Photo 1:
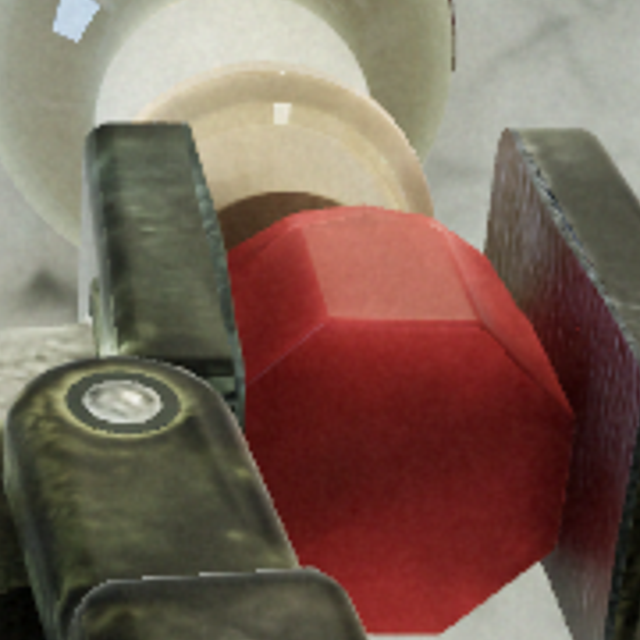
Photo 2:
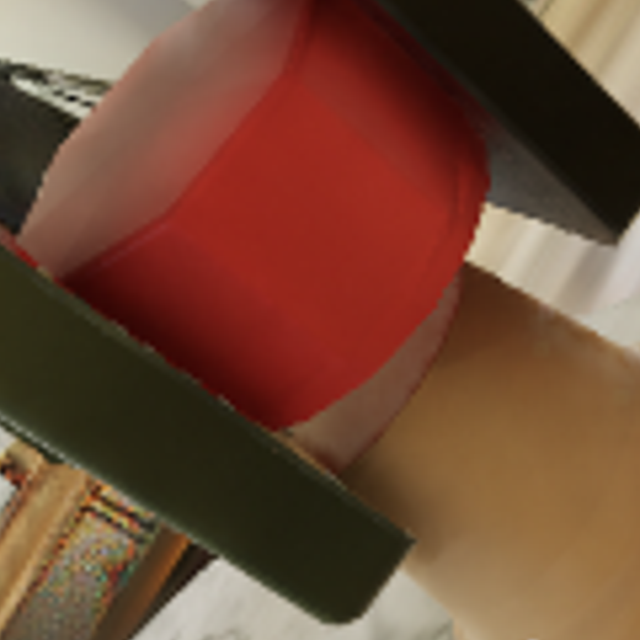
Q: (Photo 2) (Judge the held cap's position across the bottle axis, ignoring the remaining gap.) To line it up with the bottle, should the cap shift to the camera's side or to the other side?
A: the other side

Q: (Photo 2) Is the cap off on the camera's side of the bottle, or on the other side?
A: the camera's side

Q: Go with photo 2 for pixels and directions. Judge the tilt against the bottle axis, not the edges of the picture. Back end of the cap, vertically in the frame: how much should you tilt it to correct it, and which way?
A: 4°, down

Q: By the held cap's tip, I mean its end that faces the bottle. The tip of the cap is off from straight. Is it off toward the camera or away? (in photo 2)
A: away

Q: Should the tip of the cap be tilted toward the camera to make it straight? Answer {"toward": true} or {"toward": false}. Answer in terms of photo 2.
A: {"toward": true}

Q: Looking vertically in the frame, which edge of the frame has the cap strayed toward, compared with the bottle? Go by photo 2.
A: The top edge

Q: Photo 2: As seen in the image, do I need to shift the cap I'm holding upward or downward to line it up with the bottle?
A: downward

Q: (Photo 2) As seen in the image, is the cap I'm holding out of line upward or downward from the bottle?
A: upward
